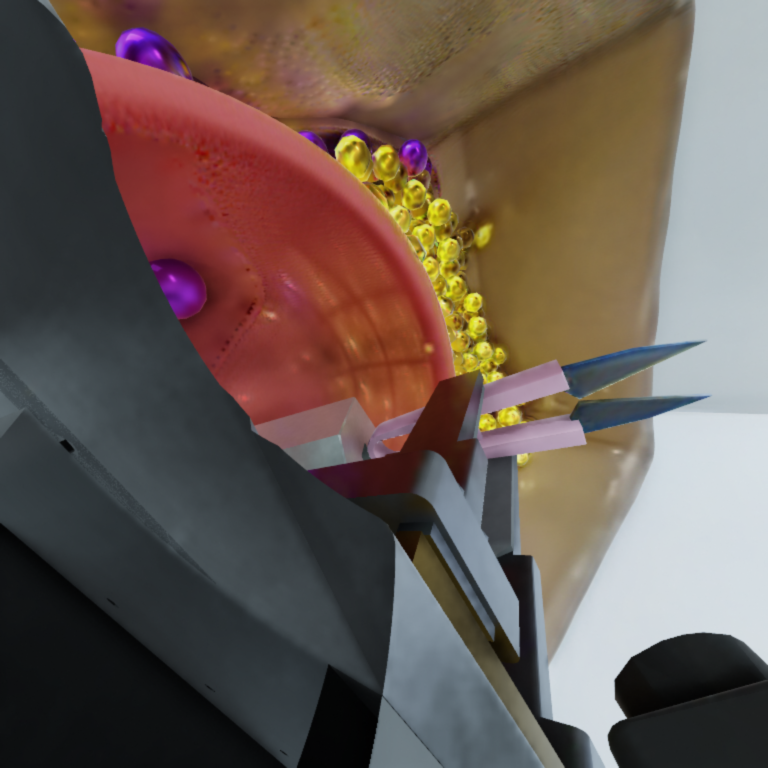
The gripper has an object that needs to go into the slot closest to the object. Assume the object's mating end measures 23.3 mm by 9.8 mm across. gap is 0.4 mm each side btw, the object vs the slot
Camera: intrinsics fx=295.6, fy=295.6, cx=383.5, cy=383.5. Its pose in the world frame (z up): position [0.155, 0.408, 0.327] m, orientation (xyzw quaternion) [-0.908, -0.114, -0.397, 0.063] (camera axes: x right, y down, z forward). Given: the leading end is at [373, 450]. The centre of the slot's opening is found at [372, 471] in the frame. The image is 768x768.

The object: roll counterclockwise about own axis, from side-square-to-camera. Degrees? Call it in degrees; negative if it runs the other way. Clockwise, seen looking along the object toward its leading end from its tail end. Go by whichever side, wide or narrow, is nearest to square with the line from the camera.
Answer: 32

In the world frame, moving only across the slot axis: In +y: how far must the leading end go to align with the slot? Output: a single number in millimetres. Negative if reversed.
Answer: -7.7

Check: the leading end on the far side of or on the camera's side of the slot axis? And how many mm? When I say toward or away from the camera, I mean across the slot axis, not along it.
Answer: camera's side, 2.1 mm

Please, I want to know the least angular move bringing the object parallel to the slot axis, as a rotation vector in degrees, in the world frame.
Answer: [-5, 15, -5]

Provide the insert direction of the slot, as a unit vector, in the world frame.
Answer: [-0.43, -0.38, -0.82]

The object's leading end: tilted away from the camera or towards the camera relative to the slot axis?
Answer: away

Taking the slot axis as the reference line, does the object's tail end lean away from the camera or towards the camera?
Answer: towards

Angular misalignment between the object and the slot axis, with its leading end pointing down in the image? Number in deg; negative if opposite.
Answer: -1
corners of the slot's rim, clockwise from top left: [364, 441], [382, 485], [380, 501], [361, 455]
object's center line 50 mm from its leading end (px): [488, 422]
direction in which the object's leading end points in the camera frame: [-0.84, 0.30, 0.44]
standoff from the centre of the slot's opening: 2.9 mm
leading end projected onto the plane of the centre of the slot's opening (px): [366, 452]
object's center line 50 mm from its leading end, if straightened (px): [489, 421]
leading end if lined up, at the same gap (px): [378, 470]
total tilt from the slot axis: 17 degrees
